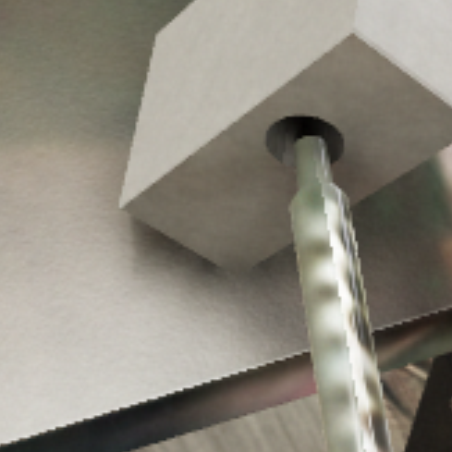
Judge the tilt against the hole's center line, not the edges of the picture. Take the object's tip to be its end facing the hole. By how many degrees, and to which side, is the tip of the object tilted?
13.0° to the left
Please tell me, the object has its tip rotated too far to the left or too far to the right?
Too far to the left.
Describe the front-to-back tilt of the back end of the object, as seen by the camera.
Leaning toward the camera
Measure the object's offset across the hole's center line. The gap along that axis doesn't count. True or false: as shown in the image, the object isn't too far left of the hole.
True
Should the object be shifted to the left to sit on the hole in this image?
Yes
